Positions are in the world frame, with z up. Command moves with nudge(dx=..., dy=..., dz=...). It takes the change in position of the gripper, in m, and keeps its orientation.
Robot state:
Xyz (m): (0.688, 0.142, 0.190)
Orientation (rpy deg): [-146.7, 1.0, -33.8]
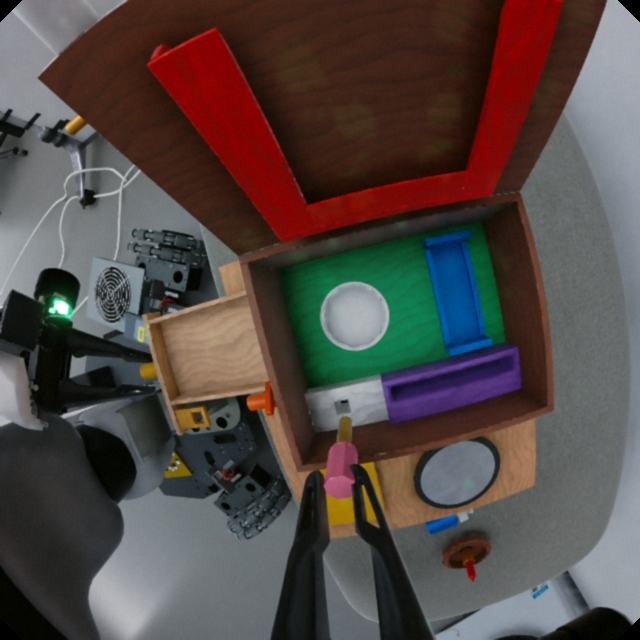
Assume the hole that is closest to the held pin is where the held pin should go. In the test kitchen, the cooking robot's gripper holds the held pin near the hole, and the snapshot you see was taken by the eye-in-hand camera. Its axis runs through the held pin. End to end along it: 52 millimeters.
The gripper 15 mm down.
nudge(dx=0.000, dy=0.000, dz=-0.015)
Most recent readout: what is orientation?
[-146.7, 1.0, -33.8]
